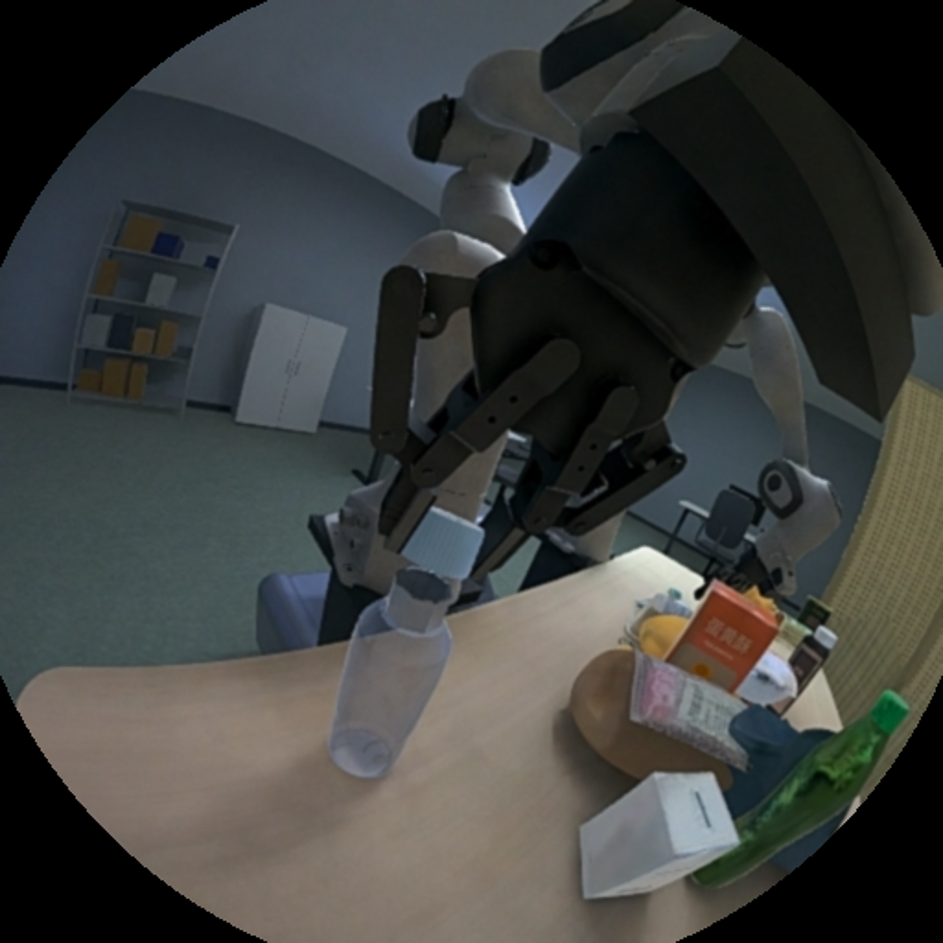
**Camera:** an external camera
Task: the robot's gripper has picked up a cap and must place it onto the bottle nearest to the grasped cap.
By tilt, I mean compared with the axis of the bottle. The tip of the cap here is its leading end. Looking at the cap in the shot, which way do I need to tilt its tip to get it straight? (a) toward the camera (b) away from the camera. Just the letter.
b

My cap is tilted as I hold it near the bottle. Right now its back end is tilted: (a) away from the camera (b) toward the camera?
a

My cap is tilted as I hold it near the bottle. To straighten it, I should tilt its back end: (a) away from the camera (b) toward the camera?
b

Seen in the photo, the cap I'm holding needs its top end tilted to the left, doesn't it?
Yes

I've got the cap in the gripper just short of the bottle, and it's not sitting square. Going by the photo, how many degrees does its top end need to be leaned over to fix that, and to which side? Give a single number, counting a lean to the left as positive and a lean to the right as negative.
3°

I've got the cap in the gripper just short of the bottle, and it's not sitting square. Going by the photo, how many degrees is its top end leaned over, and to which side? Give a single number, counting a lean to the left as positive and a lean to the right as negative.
-3°
